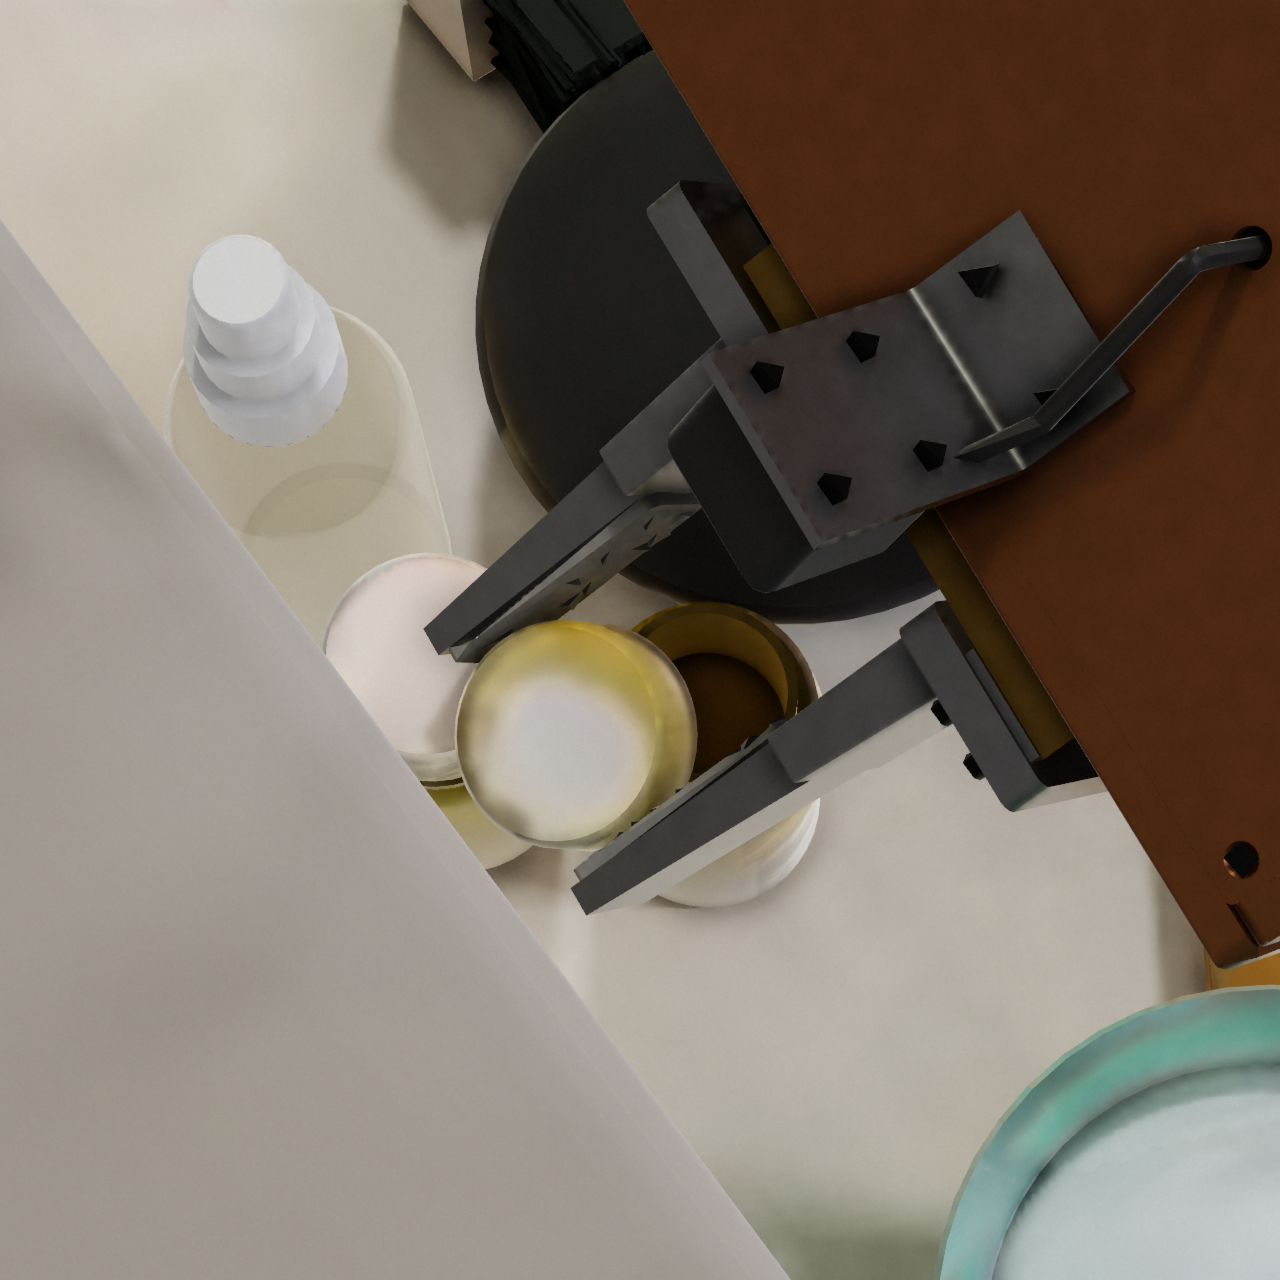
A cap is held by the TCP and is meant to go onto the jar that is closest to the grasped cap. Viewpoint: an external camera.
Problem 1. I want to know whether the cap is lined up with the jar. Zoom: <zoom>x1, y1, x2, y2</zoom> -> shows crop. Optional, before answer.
<zoom>190, 390, 930, 1130</zoom>
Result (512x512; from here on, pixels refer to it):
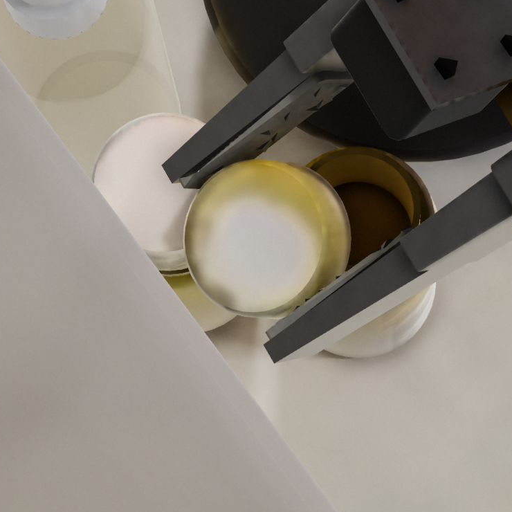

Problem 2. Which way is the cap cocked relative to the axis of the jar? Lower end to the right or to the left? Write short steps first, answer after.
Lower end at [279, 240]
10 mm back along its center line: [261, 238]
If it were straight, that would be at [277, 229]
The difference has a component of 16.8 px to the left
At about 5.04 px/mm, that's 16.8 / 5.04 = 3.3 mm
Its top leans asin(3.3 / 10) = 19° that way, so its lower end points to the right
Final answer: Right

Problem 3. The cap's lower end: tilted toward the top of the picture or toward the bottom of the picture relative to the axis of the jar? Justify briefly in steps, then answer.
Lower end at [279, 240]
10 mm back along its center line: [261, 238]
If it were straight, that would be at [277, 229]
The difference has a component of 8.5 px toward the bottom of the picture
At about 4.92 px/mm, that's 8.5 / 4.92 = 1.7 mm
Its top leans asin(1.7 / 10) = 10° that way, so its lower end points toward the top of the picture
Final answer: Up

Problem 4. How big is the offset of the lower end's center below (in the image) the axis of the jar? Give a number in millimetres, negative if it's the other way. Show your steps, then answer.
Lower end at [279, 240], jar at [356, 209]
Gap along the axis ≈ 8.4 mm
Pushed straight on, it lands at [280, 249]
Its miss has a component of 39.0 px toward the bottom of the picture
Scale that way ≈ 4.77 px/mm
Offset = 39.0 / 4.77 = 8.2 mm
Final answer: 8.2

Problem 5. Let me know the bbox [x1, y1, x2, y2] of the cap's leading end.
[207, 161, 353, 318]

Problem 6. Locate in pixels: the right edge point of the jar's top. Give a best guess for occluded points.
[421, 209]

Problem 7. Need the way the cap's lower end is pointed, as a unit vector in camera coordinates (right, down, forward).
[0.35, 0.05, 0.93]

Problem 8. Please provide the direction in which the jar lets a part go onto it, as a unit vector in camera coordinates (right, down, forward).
[0.02, 0.24, 0.97]
